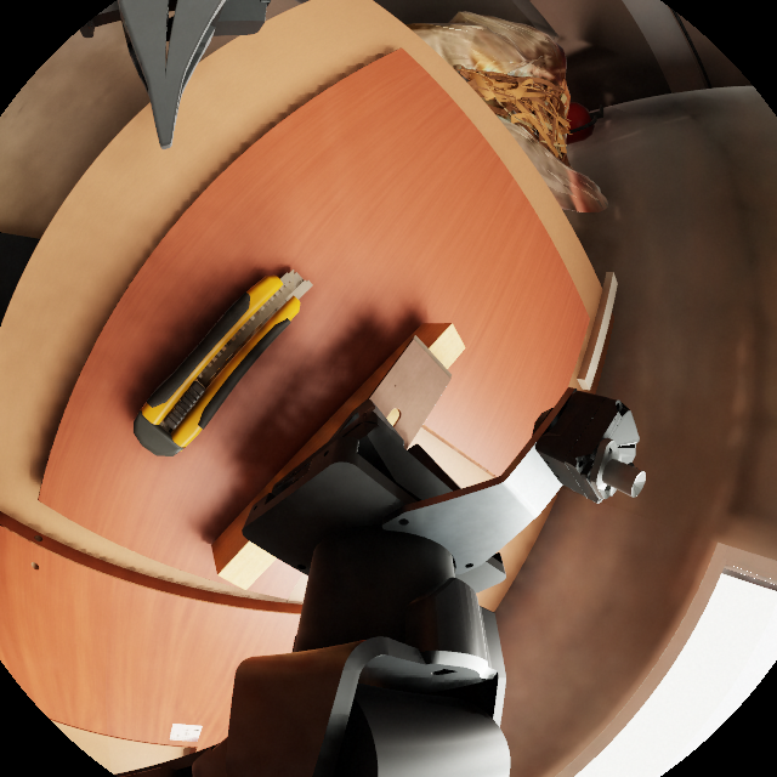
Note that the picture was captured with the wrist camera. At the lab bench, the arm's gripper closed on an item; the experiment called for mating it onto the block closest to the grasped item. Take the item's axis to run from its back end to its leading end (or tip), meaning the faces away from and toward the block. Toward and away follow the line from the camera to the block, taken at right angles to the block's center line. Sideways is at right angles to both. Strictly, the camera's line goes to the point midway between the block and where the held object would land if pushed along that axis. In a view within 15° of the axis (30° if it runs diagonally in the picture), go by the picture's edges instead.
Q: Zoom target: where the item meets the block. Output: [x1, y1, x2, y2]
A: [50, 270, 520, 740]
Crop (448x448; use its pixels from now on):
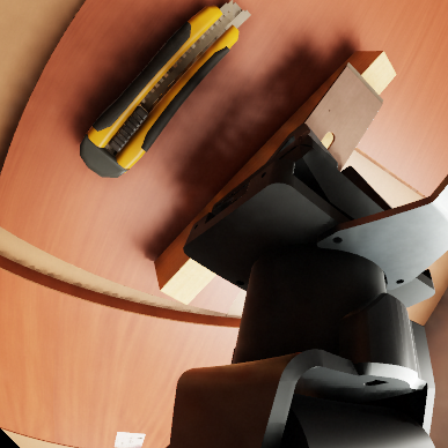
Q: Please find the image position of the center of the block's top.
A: (287, 176)
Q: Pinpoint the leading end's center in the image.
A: (306, 169)
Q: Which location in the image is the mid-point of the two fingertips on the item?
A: (322, 151)
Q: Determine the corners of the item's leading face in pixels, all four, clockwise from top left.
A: (348, 62), (383, 100), (259, 286), (206, 254)
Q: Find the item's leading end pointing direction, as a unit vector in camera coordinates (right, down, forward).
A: [-0.49, 0.09, 0.86]
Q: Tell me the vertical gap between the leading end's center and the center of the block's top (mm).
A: 21.1
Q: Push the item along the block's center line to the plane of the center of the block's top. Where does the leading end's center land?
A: (291, 161)
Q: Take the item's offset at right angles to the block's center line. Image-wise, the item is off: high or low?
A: High
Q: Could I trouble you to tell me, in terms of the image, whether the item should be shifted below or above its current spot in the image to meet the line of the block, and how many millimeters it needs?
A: Below, 11.3 mm
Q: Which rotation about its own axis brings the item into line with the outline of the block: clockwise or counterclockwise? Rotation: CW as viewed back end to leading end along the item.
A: Clockwise
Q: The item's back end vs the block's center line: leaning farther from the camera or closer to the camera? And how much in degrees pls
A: 11° closer
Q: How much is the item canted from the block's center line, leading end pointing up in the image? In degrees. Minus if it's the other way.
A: -9
